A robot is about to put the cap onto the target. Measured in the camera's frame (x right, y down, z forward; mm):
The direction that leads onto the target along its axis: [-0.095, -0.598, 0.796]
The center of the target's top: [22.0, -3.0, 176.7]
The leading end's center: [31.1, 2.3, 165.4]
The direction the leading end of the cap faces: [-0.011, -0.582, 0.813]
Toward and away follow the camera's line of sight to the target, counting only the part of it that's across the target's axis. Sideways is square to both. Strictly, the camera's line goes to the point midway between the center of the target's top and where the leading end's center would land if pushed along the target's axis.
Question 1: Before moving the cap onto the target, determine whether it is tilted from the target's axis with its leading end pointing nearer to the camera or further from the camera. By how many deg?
3 deg further

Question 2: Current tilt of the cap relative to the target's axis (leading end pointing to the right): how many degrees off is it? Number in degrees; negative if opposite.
4

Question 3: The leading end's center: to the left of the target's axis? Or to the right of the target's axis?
Right
